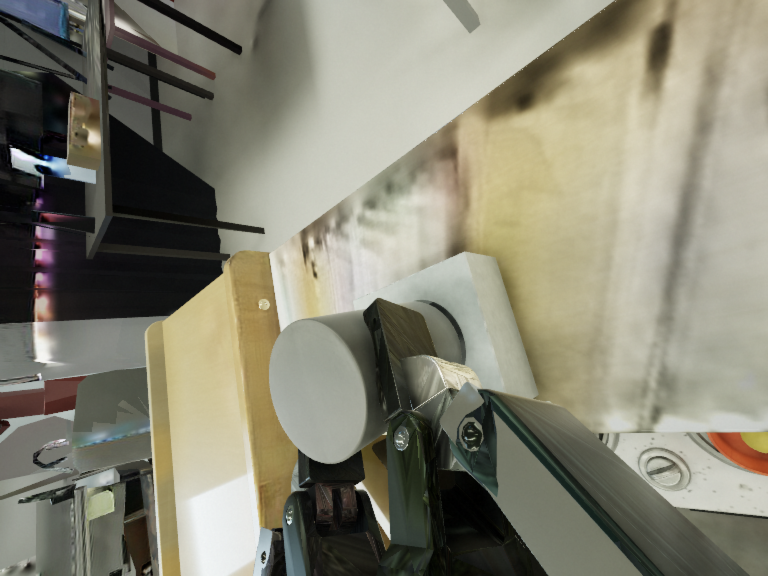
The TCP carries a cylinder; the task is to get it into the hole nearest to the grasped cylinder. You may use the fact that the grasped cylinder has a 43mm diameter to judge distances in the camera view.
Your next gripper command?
Swing the cylinder's back end 5° up in the image and 4° away from the camera, pivoting on its leading end. Then slide it straight in.
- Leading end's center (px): (416, 348)
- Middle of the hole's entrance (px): (422, 347)
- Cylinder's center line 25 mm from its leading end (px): (383, 362)
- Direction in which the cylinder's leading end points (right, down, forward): [0.59, -0.05, 0.80]
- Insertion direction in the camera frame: [0.67, 0.01, 0.74]
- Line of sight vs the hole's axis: 36°
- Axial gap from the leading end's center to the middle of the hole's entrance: 3.8 mm
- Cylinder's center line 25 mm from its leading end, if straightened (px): (378, 357)
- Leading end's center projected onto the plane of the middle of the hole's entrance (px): (421, 347)
